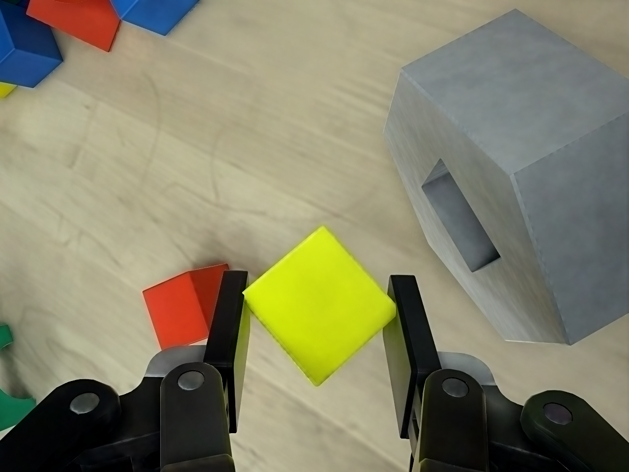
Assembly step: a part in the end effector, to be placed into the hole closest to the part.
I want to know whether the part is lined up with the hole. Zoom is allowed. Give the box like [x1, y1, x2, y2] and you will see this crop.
[160, 60, 520, 420]
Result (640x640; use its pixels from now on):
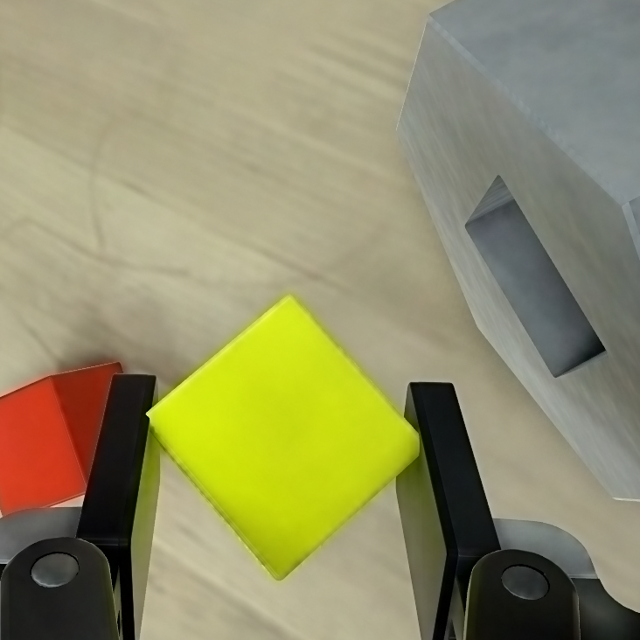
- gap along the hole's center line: 33 mm
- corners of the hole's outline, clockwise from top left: (498, 173), (610, 356), (554, 378), (463, 226)

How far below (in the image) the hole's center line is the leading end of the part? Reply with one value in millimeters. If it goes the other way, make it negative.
0

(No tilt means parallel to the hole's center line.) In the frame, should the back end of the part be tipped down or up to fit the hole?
up

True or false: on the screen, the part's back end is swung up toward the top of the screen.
False
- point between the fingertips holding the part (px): (280, 425)
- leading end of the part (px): (348, 384)
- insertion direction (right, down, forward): [0.88, -0.47, 0.06]

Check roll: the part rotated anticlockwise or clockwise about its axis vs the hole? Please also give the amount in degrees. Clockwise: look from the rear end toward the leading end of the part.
anticlockwise, 2 degrees

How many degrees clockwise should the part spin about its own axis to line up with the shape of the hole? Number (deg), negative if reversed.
2
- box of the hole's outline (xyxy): [463, 173, 610, 378]

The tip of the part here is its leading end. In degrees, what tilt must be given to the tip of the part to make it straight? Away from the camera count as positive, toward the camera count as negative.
-6°

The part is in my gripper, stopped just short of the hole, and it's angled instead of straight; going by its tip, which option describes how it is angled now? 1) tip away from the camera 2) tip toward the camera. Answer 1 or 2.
1
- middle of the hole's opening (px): (528, 284)
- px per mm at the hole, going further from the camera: 1.9
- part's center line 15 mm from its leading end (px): (277, 446)

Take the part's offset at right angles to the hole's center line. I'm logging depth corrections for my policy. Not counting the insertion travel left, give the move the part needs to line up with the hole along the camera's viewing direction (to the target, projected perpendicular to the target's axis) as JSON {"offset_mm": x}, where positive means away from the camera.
{"offset_mm": -2}
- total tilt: 14 degrees
